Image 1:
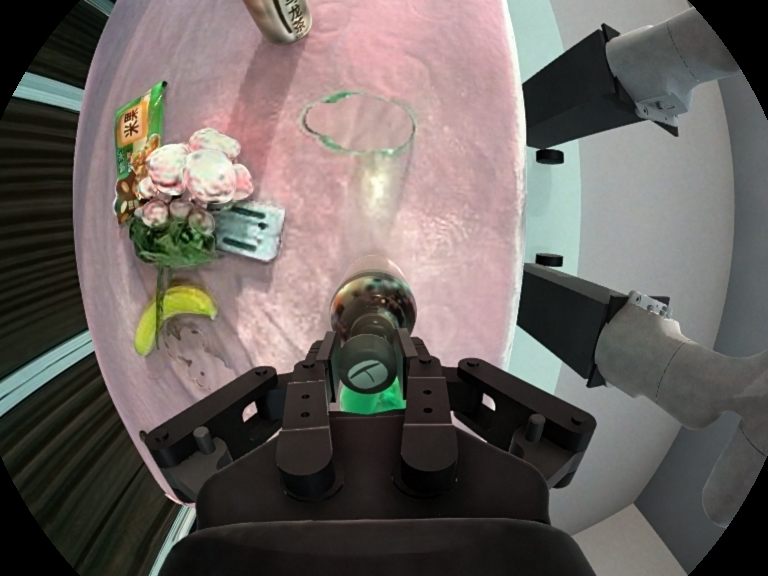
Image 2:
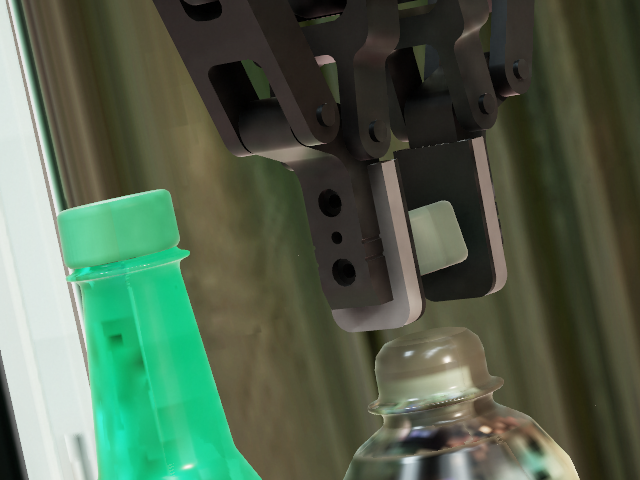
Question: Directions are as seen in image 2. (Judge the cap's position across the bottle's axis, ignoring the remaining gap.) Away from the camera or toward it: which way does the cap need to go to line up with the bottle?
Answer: toward
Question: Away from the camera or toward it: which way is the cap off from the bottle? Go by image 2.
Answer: away
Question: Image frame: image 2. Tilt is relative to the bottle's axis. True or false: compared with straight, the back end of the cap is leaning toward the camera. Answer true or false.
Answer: false
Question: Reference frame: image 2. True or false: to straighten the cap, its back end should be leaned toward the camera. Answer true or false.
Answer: true
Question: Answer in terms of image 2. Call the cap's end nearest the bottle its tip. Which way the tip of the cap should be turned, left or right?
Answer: It should be turned to the left.
